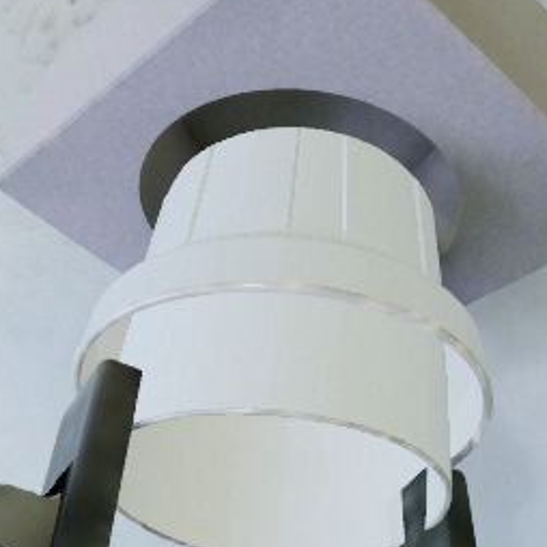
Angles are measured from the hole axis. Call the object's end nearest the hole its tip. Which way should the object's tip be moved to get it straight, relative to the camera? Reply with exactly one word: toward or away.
toward
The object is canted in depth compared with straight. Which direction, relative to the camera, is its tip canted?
Away from the camera
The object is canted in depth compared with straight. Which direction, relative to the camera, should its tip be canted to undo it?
Toward the camera
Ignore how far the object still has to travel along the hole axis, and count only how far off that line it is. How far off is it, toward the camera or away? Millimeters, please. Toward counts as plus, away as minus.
+4 mm
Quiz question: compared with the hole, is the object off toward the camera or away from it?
Toward it
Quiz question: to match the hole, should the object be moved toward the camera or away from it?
Away from it
